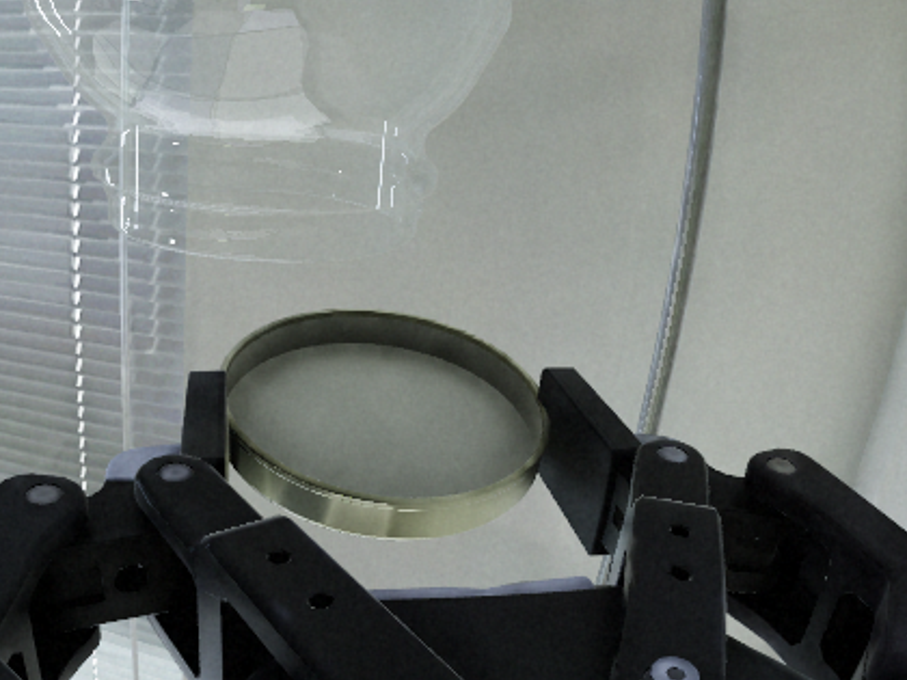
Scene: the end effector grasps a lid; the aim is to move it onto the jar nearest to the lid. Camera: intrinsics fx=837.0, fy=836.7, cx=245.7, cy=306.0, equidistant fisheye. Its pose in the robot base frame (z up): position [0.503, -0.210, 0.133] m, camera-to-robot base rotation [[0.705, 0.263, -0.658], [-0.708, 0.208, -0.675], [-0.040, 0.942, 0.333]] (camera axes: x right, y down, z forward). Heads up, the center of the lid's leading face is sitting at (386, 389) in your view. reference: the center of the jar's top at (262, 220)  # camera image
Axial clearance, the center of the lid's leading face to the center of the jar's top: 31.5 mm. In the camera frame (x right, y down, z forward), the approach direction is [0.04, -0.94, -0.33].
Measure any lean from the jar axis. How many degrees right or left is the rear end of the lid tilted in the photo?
2° left.

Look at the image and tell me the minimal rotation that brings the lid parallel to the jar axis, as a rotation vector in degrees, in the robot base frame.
[-6, 7, 0]

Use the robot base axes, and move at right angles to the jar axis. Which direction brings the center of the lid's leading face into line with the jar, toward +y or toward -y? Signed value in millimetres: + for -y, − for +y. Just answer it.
-15

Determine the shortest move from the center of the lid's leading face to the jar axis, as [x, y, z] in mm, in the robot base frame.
[-21.5, 15.0, 0.0]

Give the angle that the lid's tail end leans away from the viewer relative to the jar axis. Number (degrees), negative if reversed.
9

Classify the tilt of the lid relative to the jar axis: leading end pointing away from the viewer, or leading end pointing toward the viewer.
toward

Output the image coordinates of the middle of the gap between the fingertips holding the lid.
(381, 400)

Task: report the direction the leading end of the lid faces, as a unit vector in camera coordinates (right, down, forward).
[0.05, -0.88, -0.48]

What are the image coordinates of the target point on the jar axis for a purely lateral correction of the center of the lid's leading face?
(254, 375)

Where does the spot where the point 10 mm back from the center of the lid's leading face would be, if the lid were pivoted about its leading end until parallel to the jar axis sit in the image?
(381, 433)

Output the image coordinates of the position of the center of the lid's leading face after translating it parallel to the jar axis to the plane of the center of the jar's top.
(403, 232)
